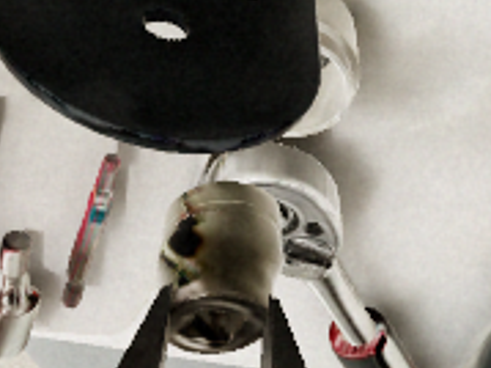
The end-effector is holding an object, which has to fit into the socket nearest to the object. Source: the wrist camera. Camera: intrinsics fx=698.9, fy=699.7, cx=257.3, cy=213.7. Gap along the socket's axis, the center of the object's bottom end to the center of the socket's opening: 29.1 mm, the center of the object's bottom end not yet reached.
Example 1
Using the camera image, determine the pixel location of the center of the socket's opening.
x=291, y=90

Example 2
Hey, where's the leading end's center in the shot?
x=222, y=218

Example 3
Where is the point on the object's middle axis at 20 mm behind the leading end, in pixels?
x=215, y=317

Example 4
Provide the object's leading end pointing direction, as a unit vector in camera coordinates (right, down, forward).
[0.02, -0.74, 0.67]

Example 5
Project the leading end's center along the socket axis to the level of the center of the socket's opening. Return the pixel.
x=233, y=107

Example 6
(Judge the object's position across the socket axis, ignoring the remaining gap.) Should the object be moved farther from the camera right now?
No

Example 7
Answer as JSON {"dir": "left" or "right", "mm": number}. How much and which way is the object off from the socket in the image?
{"dir": "left", "mm": 11.1}

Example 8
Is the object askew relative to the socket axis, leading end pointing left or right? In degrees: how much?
left, 1 deg
